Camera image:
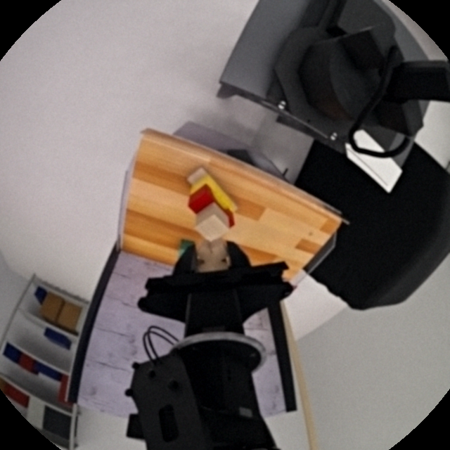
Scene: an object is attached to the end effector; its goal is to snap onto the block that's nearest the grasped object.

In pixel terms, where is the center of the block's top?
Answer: [212, 229]
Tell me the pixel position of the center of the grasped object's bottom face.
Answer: [212, 251]
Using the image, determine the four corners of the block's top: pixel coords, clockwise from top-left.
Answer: [194, 228], [214, 214], [230, 231], [210, 243]
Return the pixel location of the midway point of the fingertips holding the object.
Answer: [212, 254]
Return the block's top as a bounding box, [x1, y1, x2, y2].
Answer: [194, 214, 230, 243]
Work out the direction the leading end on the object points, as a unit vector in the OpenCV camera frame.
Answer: [-0.06, -0.18, 0.98]
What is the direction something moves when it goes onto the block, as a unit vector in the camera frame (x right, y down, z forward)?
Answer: [-0.06, -0.59, 0.80]
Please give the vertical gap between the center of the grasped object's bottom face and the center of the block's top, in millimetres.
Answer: 34.4 mm
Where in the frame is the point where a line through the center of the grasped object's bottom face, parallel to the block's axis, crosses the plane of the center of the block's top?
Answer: [212, 229]
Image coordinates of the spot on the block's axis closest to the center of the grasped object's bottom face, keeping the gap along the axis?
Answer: [212, 251]
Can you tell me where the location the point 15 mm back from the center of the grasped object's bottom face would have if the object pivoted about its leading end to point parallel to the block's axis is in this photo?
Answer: [212, 262]
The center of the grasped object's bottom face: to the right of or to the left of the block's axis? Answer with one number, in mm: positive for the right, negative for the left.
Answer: -0.1
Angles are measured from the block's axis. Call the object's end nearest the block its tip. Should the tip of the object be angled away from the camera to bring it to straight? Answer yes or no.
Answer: no
